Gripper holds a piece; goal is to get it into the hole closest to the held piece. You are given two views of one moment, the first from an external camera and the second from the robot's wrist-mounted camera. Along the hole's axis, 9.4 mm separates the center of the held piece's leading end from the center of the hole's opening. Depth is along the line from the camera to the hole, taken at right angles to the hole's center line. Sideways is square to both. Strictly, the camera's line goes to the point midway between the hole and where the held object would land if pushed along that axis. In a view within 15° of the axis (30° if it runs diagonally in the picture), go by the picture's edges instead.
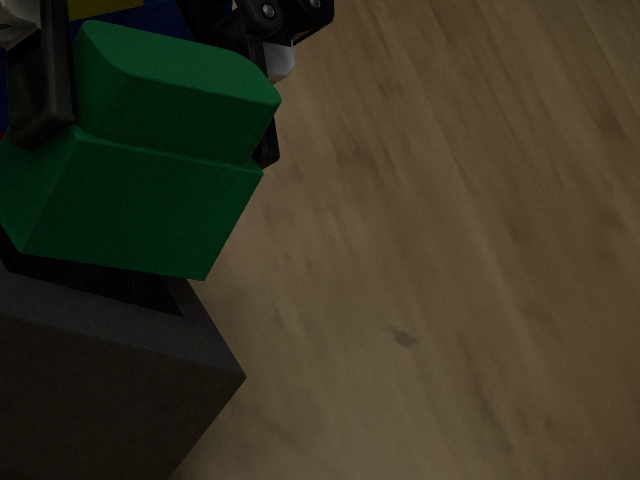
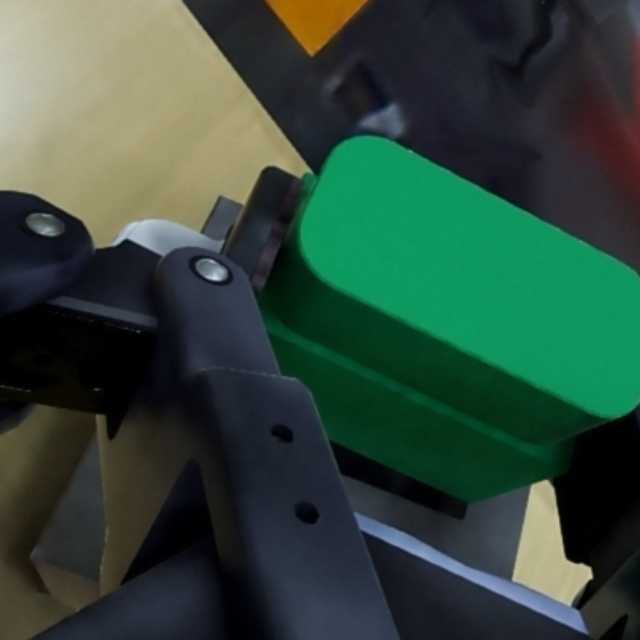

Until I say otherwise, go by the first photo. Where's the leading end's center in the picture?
(92, 234)
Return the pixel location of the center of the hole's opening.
(76, 257)
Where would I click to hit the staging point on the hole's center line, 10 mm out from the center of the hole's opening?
(96, 230)
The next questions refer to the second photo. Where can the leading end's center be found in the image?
(365, 378)
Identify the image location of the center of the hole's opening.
(346, 398)
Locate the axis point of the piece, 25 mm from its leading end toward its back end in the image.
(409, 342)
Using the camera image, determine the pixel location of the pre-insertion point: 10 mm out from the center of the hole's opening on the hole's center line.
(356, 381)
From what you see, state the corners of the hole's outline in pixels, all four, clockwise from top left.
(237, 283), (496, 386), (463, 521), (177, 410)
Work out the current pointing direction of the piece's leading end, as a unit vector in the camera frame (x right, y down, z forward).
[-0.34, 0.38, 0.86]
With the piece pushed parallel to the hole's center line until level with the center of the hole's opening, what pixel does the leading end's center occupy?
(355, 394)
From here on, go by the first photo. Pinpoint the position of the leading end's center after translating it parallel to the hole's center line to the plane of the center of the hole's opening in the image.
(74, 259)
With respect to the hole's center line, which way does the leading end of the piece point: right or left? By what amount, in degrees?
7° right
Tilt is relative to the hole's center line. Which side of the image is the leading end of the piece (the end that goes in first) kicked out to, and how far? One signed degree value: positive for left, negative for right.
-7°
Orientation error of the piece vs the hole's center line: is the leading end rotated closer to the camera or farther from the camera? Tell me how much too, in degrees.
2° farther
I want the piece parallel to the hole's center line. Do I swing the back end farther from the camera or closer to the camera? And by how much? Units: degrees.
2° farther
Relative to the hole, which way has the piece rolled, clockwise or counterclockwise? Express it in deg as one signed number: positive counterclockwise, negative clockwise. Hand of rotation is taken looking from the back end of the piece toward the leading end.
-1
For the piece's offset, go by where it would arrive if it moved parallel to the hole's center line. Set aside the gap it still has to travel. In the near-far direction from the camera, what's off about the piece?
It's too near the camera.
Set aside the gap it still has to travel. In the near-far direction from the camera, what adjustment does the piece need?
Move it farther from the camera.
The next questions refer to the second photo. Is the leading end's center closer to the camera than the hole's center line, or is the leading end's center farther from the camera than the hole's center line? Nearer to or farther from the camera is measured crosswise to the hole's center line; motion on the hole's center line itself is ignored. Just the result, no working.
Farther
